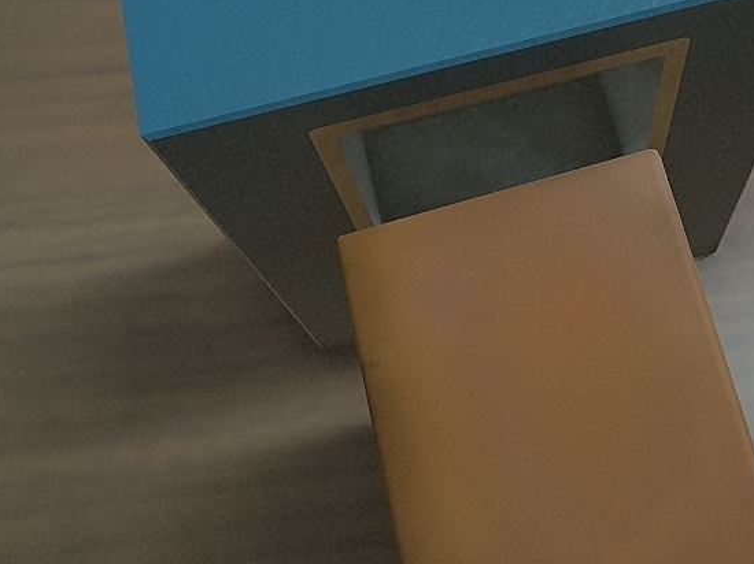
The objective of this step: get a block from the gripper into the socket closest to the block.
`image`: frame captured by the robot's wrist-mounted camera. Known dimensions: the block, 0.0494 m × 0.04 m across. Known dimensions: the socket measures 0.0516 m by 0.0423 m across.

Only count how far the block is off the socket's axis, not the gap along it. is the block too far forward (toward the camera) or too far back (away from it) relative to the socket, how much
too far forward, 2.7 mm

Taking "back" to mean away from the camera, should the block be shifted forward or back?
back

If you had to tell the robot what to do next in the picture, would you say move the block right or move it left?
I'd say move it right.
